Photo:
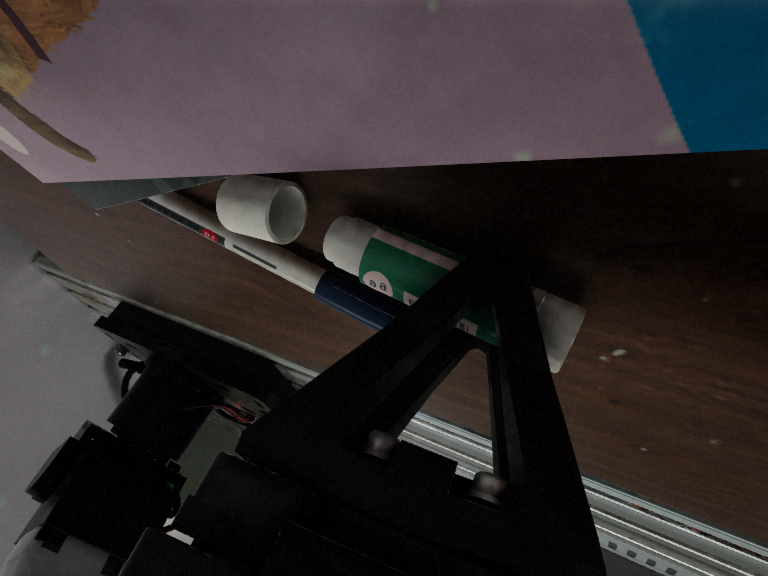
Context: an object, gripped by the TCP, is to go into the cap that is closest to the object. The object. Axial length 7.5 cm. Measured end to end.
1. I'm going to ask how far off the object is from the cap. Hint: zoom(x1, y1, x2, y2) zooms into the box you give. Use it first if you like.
zoom(200, 40, 490, 330)
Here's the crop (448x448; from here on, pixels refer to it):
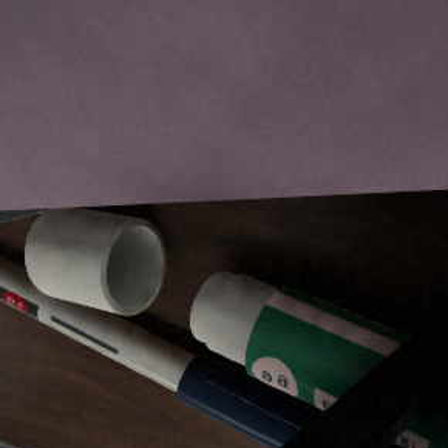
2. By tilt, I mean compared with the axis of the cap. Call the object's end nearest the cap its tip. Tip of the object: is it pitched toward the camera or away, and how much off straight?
Toward, 9°
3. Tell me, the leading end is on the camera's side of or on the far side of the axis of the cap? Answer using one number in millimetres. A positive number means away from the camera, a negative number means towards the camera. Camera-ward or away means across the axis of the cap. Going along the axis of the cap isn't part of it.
8.5
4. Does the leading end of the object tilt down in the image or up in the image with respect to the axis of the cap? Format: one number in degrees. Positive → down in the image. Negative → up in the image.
-10
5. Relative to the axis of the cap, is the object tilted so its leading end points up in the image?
yes
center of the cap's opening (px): x=135, y=268
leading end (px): x=209, y=304
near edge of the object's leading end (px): x=191, y=301
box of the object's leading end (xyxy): [187, 268, 229, 338]
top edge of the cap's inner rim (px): x=144, y=225
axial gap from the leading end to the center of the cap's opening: 13.1 mm
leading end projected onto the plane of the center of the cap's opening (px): x=158, y=292
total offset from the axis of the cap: 9.3 mm
